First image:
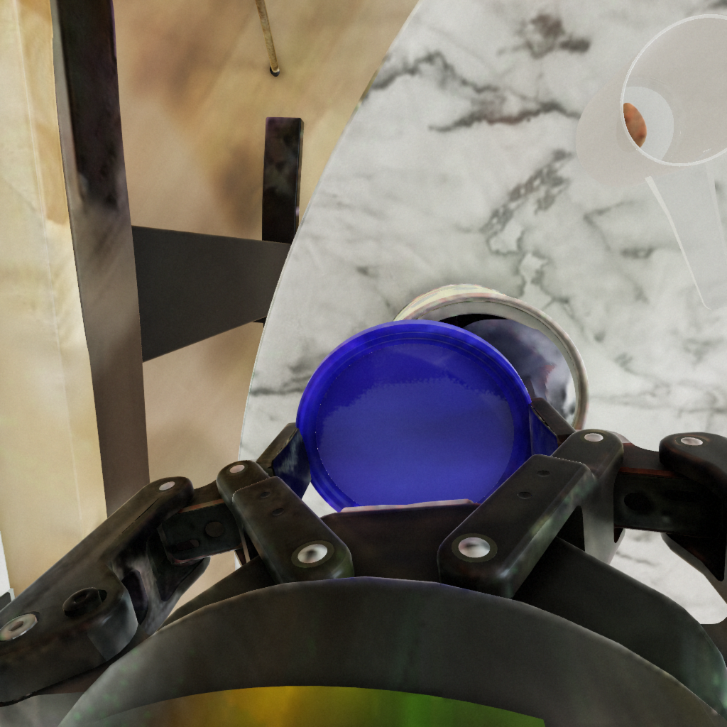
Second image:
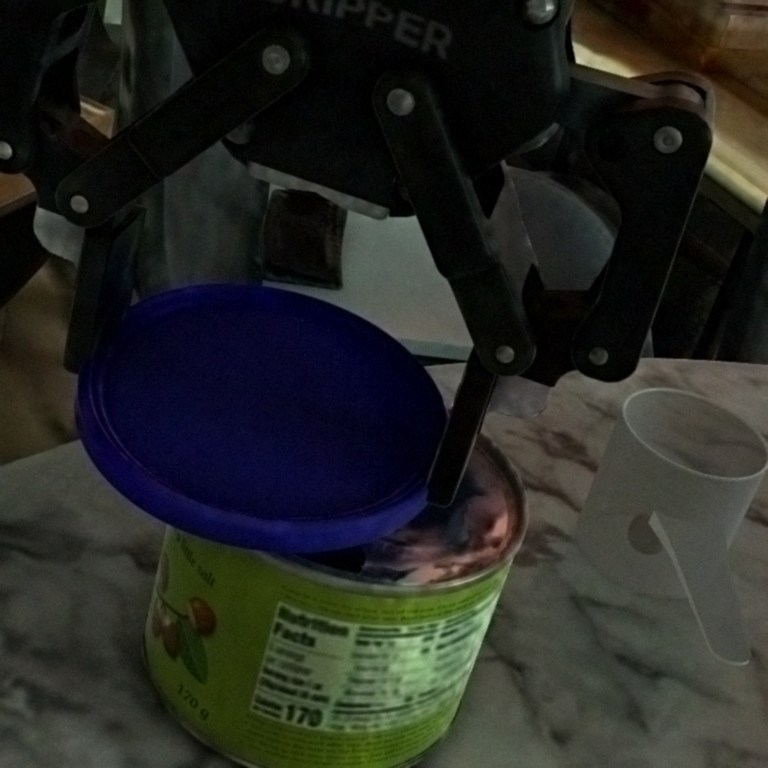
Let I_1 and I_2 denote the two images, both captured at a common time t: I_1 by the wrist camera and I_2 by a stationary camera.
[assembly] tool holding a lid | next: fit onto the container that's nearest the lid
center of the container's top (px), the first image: [472, 404]
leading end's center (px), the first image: [412, 433]
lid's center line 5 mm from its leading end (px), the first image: [412, 440]
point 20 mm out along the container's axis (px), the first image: [479, 423]
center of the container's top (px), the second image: [358, 468]
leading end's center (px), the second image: [264, 419]
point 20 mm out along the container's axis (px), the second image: [378, 399]
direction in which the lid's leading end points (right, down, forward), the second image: [-0.23, 0.76, 0.60]
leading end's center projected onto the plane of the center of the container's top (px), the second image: [257, 448]
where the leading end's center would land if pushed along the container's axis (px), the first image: [412, 424]

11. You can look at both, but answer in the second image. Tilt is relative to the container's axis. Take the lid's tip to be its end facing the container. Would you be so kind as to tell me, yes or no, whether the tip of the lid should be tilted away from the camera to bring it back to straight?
No

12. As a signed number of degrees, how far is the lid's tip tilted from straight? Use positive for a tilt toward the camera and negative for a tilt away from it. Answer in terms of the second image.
-5.6°

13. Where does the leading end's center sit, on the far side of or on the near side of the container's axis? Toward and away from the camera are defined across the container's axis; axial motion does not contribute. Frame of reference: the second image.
near side

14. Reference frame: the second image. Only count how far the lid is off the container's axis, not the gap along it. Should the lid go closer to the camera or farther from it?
Farther

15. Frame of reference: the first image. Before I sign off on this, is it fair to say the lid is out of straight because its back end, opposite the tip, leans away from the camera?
Yes

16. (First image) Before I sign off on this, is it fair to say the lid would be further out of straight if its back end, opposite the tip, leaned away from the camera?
Yes
